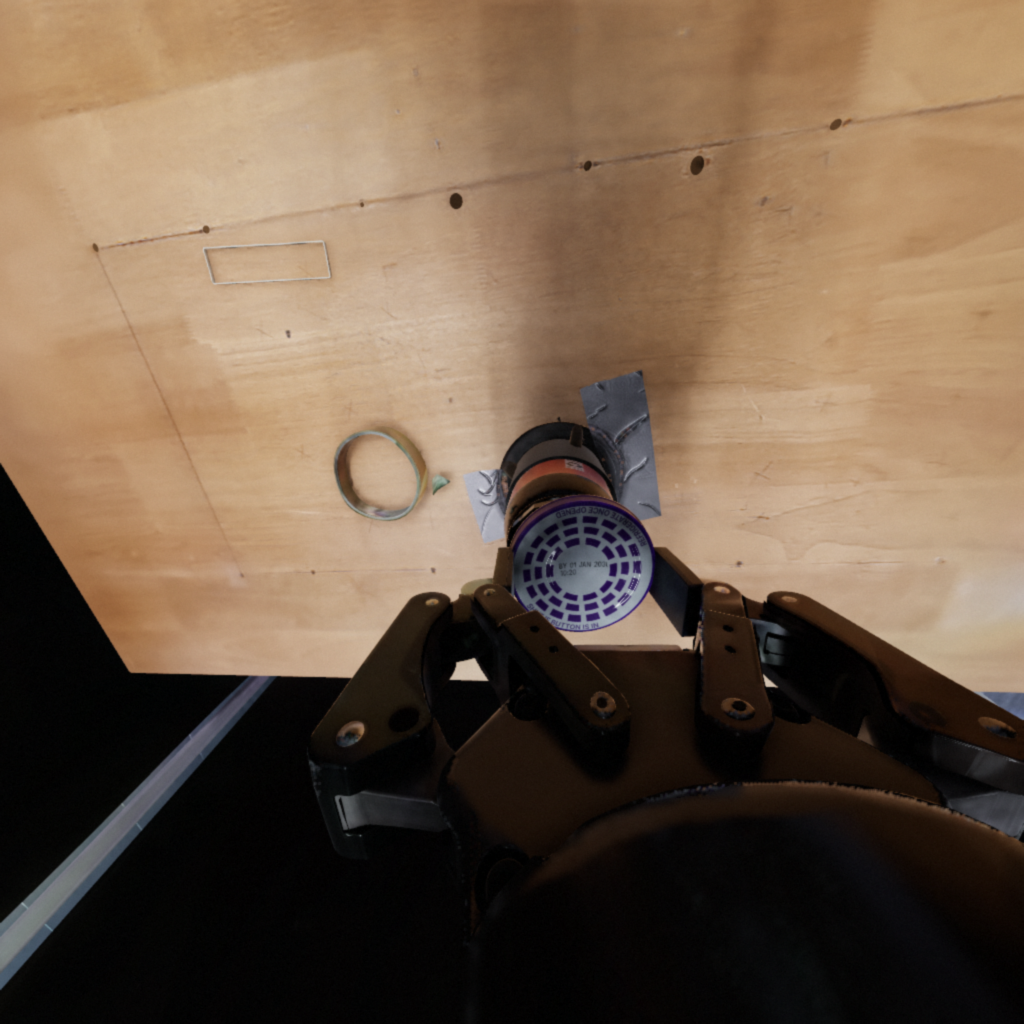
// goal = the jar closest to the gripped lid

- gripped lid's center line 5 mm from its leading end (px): (580, 568)
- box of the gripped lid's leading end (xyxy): [507, 494, 651, 622]
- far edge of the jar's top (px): (566, 602)
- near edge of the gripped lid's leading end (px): (572, 494)
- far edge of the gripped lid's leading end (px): (584, 622)
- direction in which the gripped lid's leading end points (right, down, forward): [0.01, -0.33, 0.95]
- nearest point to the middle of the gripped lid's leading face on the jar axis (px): (562, 575)
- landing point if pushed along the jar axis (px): (576, 543)
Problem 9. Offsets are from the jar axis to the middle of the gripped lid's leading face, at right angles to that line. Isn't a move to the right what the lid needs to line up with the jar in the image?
No
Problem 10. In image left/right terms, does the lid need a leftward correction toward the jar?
Yes
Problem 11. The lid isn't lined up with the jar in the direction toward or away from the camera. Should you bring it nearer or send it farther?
Farther
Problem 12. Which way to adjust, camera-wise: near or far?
Far.
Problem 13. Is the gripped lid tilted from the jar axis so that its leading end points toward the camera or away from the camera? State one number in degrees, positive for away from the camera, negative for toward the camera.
2
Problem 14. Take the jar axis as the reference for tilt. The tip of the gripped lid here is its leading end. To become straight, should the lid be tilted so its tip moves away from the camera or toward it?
It should be tilted so its tip moves toward the camera.
